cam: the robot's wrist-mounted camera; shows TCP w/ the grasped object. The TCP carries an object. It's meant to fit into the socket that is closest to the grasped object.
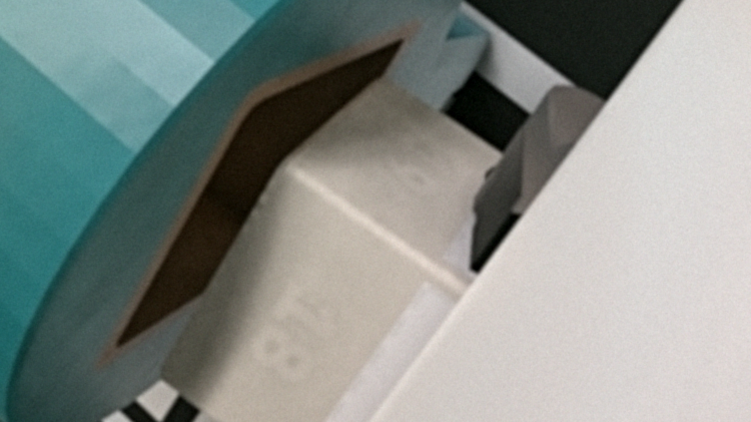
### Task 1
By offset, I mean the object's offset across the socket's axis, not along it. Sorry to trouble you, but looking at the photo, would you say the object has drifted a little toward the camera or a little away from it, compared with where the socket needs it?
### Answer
toward

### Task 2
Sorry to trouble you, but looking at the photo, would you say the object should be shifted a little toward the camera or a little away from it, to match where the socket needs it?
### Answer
away

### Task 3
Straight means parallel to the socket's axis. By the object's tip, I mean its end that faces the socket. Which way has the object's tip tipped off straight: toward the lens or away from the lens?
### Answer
Toward the lens, by 6.3°.

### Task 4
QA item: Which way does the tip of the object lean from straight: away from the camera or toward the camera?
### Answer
The tip leans 6.3° toward the camera.

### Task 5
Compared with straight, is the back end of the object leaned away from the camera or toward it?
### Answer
Away from the camera

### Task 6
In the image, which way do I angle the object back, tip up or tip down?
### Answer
Tip up

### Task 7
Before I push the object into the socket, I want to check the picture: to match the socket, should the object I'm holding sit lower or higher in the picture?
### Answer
higher

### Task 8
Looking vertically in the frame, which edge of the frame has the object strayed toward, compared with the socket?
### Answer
The bottom edge

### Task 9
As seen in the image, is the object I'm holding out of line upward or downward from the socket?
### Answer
downward
